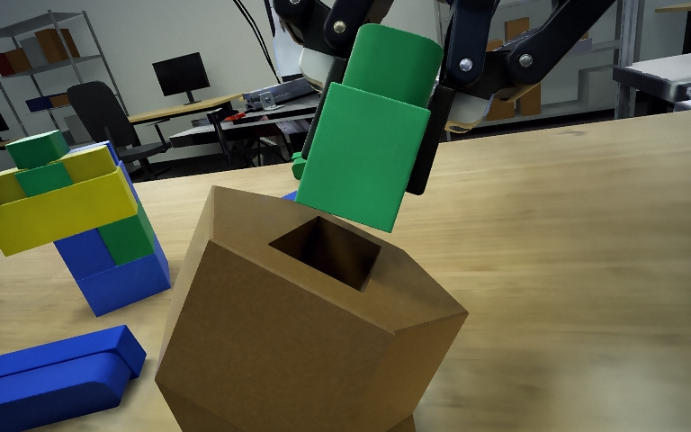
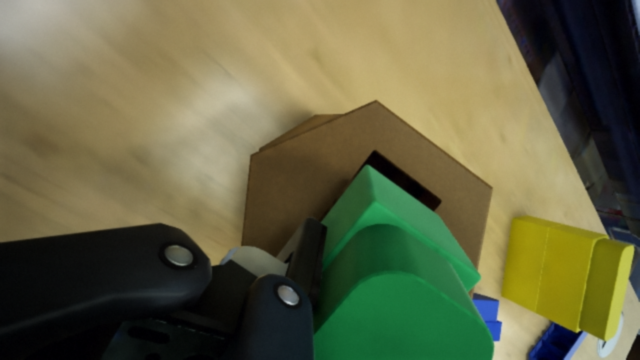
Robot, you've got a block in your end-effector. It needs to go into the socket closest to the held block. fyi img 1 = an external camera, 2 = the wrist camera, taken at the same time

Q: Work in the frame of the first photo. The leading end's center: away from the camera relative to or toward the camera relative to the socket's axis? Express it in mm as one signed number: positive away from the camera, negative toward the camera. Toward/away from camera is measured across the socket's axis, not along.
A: 4.5

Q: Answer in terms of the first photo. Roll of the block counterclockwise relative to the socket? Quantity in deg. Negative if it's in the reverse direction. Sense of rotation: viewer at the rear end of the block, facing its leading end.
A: 1

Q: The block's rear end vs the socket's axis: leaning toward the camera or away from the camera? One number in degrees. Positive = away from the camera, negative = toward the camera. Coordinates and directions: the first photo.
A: 7

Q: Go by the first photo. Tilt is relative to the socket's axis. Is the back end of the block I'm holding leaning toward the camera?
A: No.

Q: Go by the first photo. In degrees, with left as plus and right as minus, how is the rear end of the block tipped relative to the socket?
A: +7°

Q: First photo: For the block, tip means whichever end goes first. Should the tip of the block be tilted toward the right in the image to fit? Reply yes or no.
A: no

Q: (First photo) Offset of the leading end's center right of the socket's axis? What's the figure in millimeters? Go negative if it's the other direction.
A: 0.4
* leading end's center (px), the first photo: [352, 214]
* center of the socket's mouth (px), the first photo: [336, 245]
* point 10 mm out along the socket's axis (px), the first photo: [347, 222]
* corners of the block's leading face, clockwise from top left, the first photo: [293, 201], [327, 201], [390, 222], [391, 233]
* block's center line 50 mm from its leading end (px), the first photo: [392, 86]
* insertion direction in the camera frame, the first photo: [-0.41, 0.89, 0.20]
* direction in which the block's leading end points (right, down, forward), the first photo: [-0.30, 0.95, 0.07]
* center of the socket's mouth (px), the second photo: [356, 238]
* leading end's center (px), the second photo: [347, 257]
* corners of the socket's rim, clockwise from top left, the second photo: [374, 148], [442, 200], [339, 322], [277, 272]
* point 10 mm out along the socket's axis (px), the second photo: [355, 245]
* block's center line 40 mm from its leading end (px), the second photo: [345, 338]
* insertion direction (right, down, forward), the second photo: [0.14, -0.09, 0.99]
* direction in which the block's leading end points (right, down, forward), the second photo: [0.10, -0.26, 0.96]
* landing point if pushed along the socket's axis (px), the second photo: [349, 247]
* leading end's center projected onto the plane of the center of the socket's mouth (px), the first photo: [338, 243]

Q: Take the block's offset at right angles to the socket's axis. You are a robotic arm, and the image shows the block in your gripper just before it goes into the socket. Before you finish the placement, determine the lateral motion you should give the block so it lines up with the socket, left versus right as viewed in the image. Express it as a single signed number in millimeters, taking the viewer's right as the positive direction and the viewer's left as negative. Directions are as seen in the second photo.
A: +2.2 mm

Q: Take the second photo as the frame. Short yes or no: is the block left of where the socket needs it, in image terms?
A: Yes
